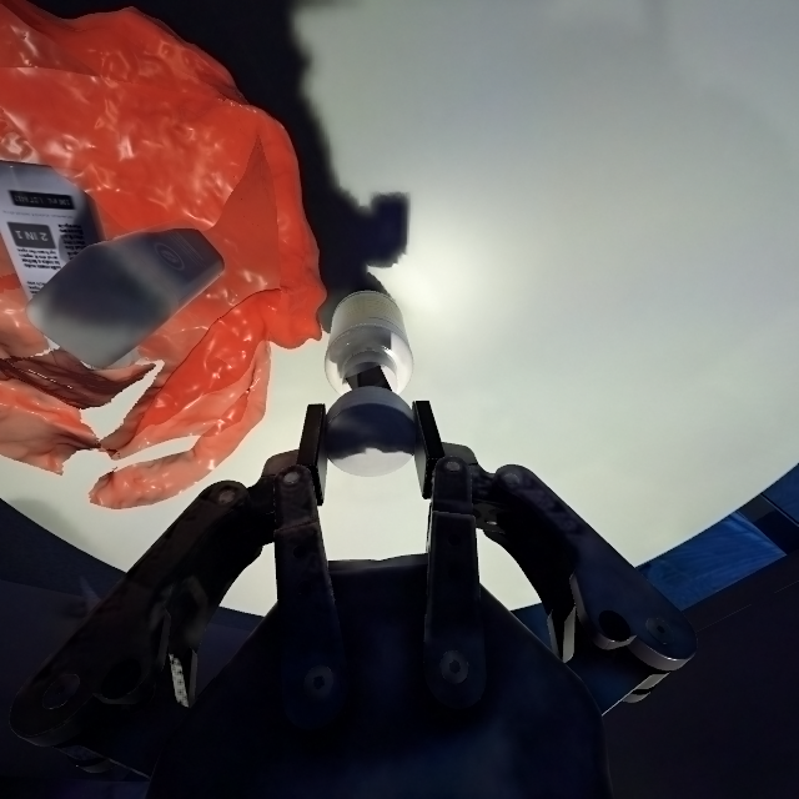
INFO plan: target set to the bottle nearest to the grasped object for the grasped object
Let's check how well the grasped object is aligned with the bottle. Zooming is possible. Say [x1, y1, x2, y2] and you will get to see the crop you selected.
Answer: [240, 240, 470, 470]
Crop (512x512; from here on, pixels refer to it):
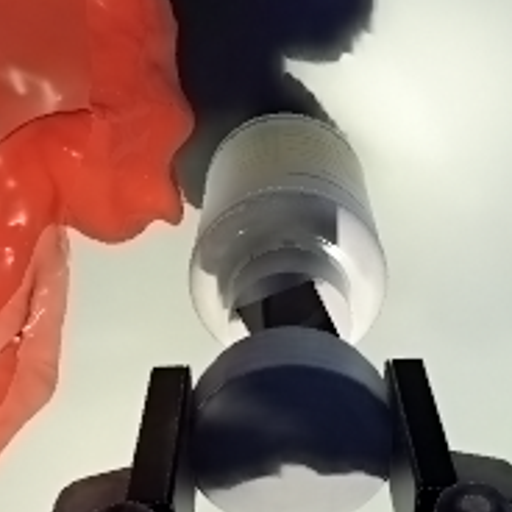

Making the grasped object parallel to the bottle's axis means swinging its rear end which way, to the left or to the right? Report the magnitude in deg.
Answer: 0 deg

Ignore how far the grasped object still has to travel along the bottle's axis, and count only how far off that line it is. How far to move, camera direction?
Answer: 10 mm away from the camera.

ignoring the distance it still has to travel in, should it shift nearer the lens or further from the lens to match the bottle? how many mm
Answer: further from the lens, 10 mm
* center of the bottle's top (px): (290, 327)
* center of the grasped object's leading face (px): (290, 403)
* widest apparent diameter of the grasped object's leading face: 180 px
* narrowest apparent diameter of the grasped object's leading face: 144 px
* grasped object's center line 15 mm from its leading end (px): (292, 451)
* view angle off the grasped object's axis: 37 deg
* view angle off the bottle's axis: 32 deg
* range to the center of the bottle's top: 20.1 cm
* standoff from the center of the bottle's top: 45 mm
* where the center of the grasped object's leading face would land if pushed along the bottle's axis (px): (287, 293)
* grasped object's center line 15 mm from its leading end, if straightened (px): (292, 452)
